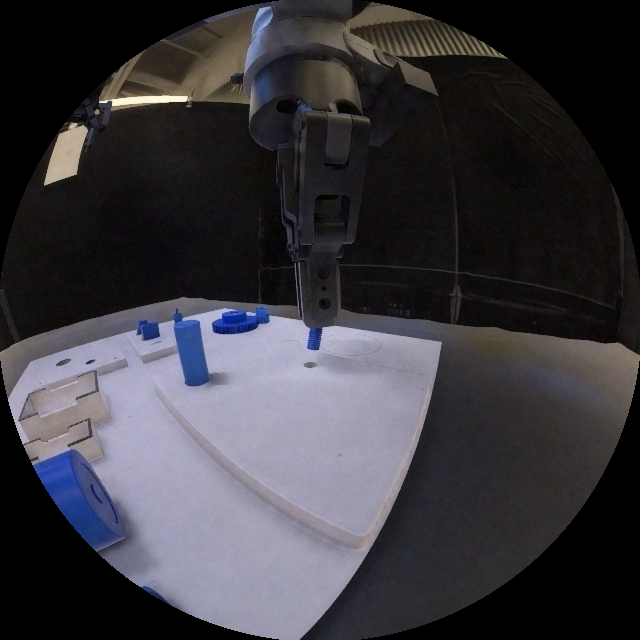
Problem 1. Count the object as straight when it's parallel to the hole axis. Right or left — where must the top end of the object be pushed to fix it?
It must be pushed to the left.

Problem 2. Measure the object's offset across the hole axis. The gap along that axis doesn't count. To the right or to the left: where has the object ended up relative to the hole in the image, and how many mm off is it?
To the right, 2.0 mm

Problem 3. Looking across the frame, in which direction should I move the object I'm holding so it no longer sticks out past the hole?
To the left.

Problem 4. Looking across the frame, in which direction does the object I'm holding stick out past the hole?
To the right.
